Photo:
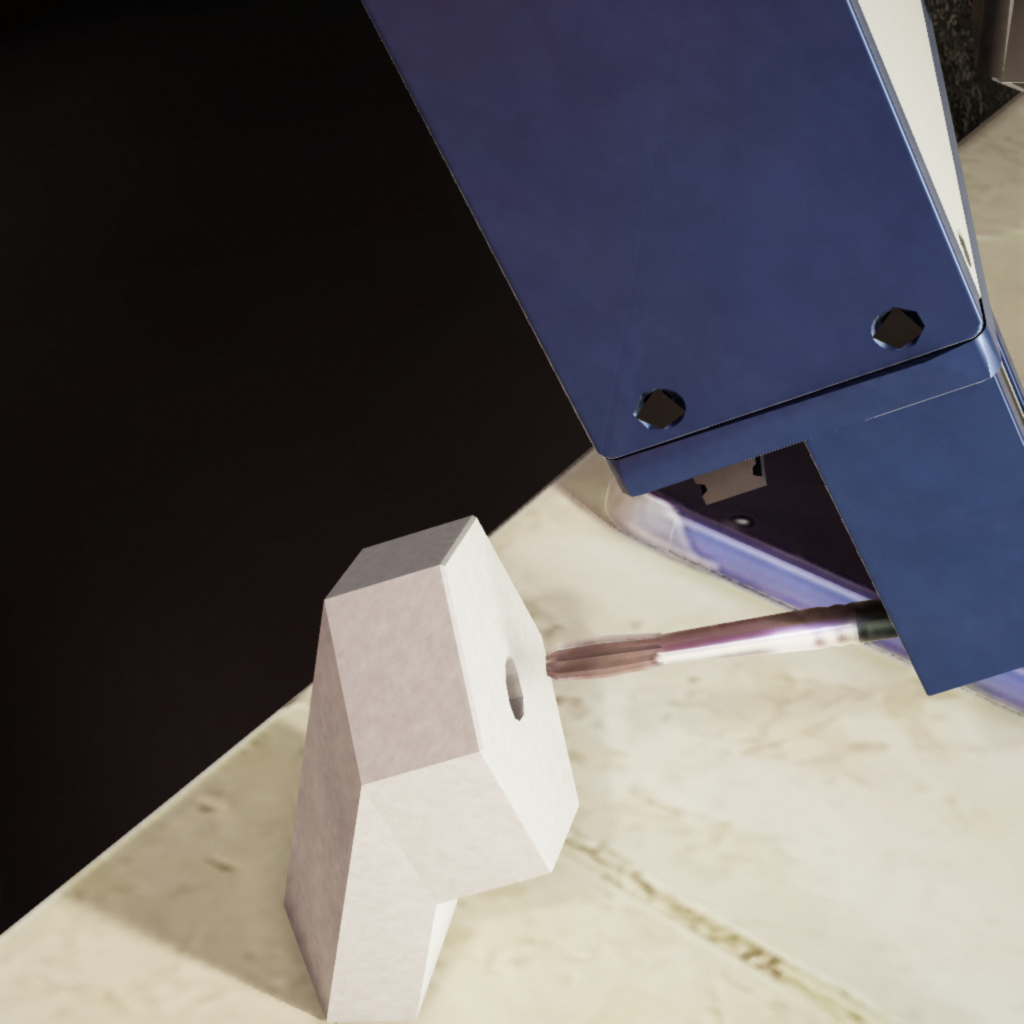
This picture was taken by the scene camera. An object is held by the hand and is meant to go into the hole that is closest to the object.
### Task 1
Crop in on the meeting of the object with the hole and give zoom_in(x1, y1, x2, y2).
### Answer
zoom_in(410, 540, 740, 870)
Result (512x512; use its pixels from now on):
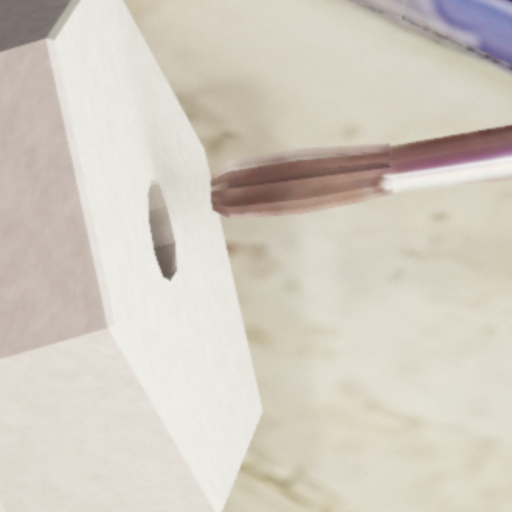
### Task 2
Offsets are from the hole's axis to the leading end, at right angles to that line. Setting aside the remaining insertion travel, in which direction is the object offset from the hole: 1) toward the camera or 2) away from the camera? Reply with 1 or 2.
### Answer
2
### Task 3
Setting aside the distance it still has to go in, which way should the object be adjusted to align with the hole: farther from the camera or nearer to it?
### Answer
Nearer
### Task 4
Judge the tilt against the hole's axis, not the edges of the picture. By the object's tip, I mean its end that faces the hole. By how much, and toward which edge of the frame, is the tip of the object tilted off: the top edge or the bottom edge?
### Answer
8.3° toward the top edge
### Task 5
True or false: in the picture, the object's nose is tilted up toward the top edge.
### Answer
True
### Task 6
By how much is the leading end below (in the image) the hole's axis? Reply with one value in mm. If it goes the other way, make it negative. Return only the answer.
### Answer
-2.2
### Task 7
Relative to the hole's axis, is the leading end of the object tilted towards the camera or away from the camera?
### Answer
Towards
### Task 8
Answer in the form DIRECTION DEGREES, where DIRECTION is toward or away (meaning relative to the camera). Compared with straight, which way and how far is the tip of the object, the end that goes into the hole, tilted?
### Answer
toward 6.2
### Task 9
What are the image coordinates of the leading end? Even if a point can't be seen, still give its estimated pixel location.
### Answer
(211, 192)
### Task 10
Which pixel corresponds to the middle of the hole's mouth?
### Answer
(162, 232)
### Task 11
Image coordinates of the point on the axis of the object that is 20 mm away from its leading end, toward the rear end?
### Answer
(423, 163)
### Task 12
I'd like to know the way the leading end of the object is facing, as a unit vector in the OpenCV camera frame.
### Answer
[-0.98, 0.14, 0.13]
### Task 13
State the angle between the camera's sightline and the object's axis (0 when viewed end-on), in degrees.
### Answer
83.0°
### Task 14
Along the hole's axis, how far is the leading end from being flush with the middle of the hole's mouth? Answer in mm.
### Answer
4.8 mm
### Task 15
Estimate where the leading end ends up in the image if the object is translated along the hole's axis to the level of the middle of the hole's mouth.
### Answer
(164, 206)
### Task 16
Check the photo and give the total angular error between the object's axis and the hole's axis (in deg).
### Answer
10.3°
